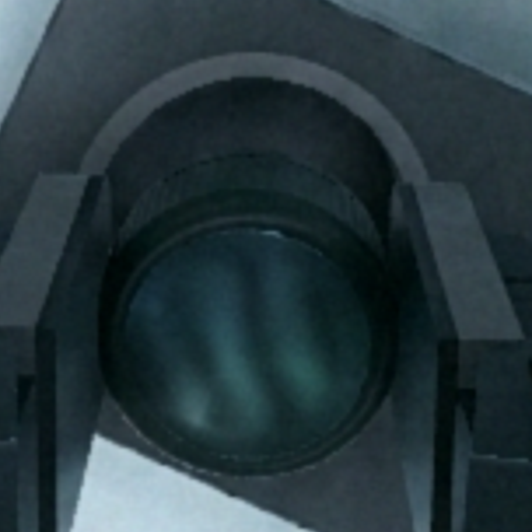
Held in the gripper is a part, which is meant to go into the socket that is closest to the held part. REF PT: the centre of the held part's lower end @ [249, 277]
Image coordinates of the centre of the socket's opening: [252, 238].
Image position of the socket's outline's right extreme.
[413, 237]
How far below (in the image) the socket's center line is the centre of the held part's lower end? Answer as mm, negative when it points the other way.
3.2
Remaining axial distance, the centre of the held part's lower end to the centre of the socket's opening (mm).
Can't tell exactly when looking along the axis: about 0 to 16 mm. A look from the side would settle it.
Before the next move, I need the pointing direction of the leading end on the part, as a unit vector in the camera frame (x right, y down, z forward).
[0.05, -0.17, 0.98]
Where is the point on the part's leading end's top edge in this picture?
[249, 145]
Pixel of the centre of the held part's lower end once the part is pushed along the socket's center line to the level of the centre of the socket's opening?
[247, 268]
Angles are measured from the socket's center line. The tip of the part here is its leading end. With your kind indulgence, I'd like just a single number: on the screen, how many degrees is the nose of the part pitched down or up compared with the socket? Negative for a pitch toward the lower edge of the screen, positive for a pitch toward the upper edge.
+8°
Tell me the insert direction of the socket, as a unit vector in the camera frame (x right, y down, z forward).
[-0.02, -0.03, 1.00]
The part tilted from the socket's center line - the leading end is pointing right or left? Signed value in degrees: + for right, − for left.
4
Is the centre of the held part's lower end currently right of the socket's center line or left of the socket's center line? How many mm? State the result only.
left, 0.5 mm
